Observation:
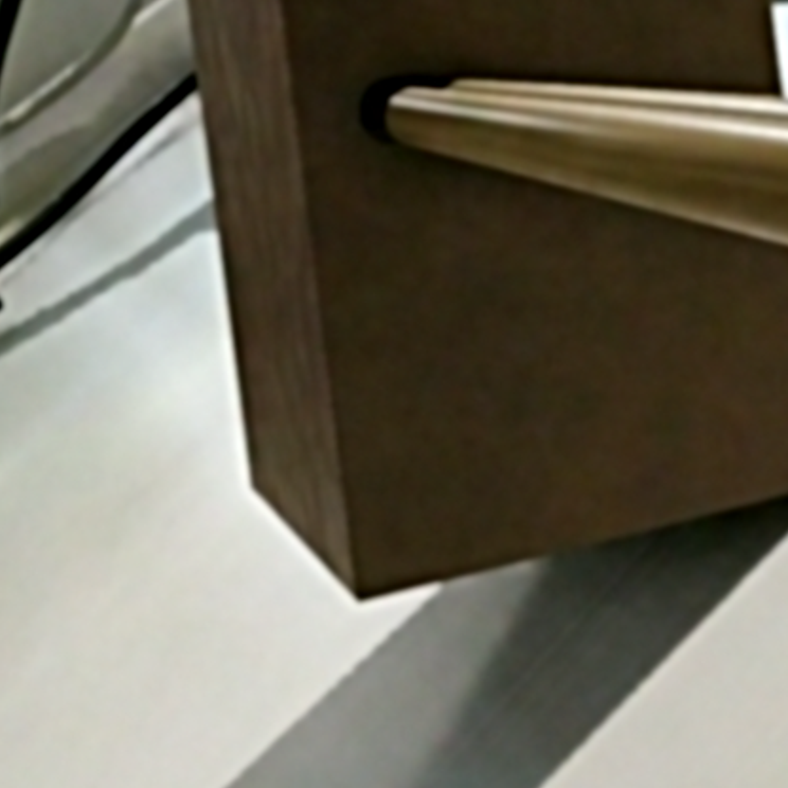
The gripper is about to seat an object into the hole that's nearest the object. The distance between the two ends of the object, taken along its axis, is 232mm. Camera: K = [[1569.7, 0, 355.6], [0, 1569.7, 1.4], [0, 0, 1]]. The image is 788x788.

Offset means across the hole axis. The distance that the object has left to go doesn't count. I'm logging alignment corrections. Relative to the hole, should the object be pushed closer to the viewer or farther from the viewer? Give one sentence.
It should be pushed closer to the viewer.
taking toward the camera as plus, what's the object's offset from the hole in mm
-1 mm
